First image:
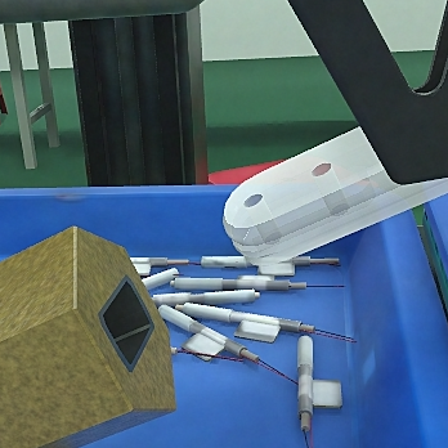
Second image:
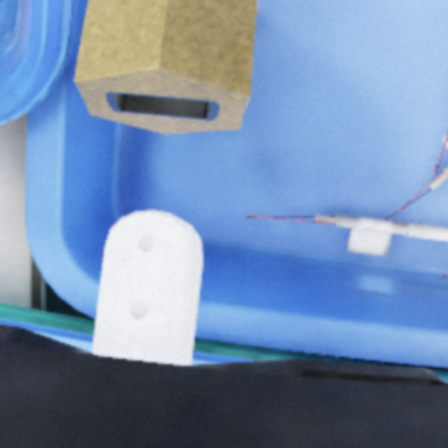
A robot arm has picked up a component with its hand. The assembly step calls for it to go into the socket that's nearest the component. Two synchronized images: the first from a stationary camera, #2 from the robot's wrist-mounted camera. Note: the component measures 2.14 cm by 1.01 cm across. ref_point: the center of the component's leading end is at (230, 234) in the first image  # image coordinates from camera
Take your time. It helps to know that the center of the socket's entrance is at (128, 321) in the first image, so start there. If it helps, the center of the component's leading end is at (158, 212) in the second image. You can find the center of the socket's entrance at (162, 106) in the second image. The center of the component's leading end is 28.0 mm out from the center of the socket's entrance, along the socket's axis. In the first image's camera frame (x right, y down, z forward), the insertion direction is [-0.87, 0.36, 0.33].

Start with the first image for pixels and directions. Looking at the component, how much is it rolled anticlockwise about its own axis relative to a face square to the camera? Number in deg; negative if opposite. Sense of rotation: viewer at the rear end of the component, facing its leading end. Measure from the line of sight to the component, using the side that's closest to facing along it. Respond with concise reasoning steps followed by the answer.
Across its leading end, its midline runs from (219, 215) to (240, 252)
Square to the camera, that would run from (220, 211) to (239, 257)
So it's rolled about 30° anticlockwise
So: +30
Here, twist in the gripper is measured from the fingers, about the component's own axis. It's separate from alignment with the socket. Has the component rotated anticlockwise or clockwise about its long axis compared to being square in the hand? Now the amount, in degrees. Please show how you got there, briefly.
Across its leading end, its midline runs from (219, 215) to (240, 252)
Square in the fingers, that would run from (219, 212) to (240, 256)
So it's rolled about 23° anticlockwise
So: 23° anticlockwise
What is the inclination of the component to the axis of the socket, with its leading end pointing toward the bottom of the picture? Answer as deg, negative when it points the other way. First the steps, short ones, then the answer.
Leading end at (230, 234)
30 mm back along its center line: (370, 172)
If it were straight, that would be at (369, 171)
The difference has a component of 1.1 px toward the bottom of the picture
At about 5.19 px/mm, that's 1.1 / 5.19 = 0.2 mm
Its rear end leans asin(0.2 / 30) = 0° that way
So: 0
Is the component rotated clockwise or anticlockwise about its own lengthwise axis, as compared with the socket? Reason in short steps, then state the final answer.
Across its leading end, its midline runs from (219, 215) to (240, 252)
Matched to the socket, that would run from (219, 212) to (240, 256)
So it's rolled about 18° anticlockwise
So: Anticlockwise
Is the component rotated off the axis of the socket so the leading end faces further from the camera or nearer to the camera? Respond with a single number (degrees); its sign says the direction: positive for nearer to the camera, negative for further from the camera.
0
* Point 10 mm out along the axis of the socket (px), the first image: (168, 303)
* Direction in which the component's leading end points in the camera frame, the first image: [-0.88, 0.35, 0.33]
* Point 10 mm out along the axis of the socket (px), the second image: (158, 144)
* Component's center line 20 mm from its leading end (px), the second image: (148, 301)
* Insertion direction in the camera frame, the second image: [0.11, -0.99, 0.11]
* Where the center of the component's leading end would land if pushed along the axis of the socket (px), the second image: (172, 96)
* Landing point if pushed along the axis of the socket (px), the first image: (114, 286)
